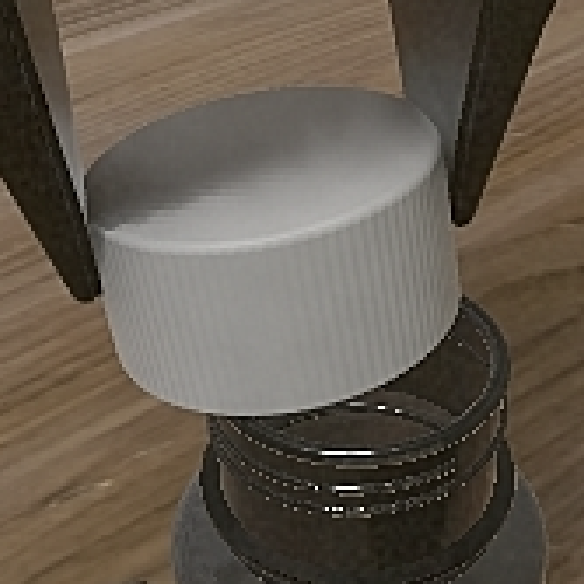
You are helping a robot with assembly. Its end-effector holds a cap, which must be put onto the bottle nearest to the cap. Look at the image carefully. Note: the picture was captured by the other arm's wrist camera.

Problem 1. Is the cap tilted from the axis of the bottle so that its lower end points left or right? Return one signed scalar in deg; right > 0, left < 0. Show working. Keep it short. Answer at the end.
Lower end at [286, 309]
10 mm back along its center line: [270, 228]
If it were straight, that would be at [283, 230]
The difference has a component of 13.0 px left
At about 9.73 px/mm, that's 13.0 / 9.73 = 1.3 mm
Its rear end leans asin(1.3 / 10) = 7° that way, so its lower end points right
Answer: 7

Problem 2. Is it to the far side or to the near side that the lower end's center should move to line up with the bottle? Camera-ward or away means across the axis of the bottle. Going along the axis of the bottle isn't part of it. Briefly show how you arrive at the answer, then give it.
Lower end at [286, 309], bottle at [356, 349]
Gap along the axis ≈ 3.7 mm
Pushed straight on, it lands at [288, 336]
Its miss has a component of 14.3 px to the far side
Scale that way ≈ 5.69 px/mm
Offset = 14.3 / 5.69 = 2.5 mm
Answer: Near side

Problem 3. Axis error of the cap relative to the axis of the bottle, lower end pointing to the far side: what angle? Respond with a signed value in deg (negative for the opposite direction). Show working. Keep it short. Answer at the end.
Lower end at [286, 309]
10 mm back along its center line: [270, 228]
If it were straight, that would be at [283, 230]
The difference has a component of 3.9 px to the far side
At about 5.22 px/mm, that's 3.9 / 5.22 = 0.7 mm
Its rear end leans asin(0.7 / 10) = 4° that way, so its lower end points to the near side
Answer: -4
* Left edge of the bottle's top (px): [201, 352]
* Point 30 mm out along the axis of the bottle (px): [356, 95]
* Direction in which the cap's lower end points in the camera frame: [0.10, 0.90, 0.43]
